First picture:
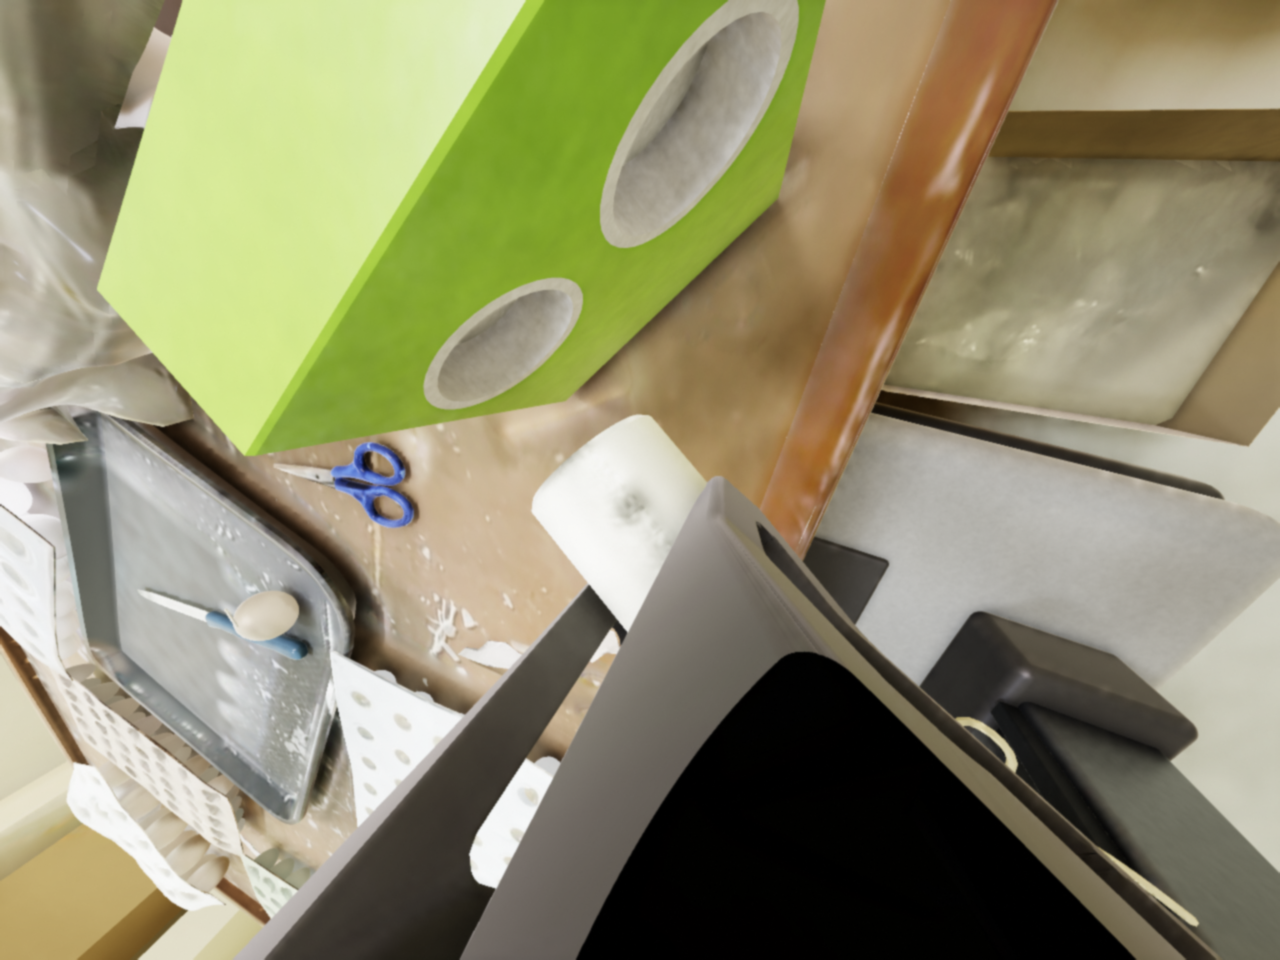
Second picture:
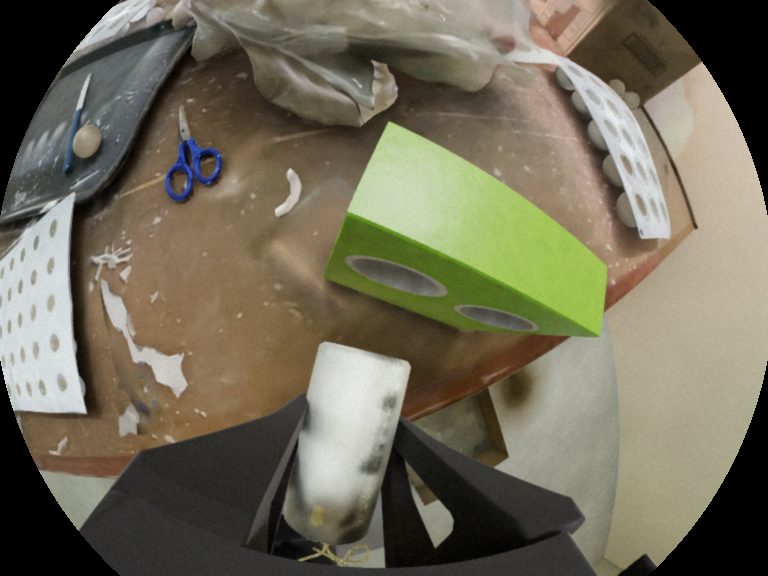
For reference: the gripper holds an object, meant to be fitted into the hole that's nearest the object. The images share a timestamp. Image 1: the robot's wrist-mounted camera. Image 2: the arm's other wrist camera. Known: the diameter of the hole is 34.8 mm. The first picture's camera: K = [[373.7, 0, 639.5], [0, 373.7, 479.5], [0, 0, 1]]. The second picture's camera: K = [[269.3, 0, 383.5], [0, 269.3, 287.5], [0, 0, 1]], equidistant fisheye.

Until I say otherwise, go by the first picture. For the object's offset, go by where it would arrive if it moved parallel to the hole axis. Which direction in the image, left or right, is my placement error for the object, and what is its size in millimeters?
Left, 1.7 mm
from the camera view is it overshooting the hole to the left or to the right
to the left
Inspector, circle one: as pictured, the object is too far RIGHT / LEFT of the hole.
Left
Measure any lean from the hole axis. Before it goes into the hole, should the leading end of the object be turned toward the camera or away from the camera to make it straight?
toward
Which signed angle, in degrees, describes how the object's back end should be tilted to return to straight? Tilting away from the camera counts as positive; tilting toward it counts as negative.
+7.7°
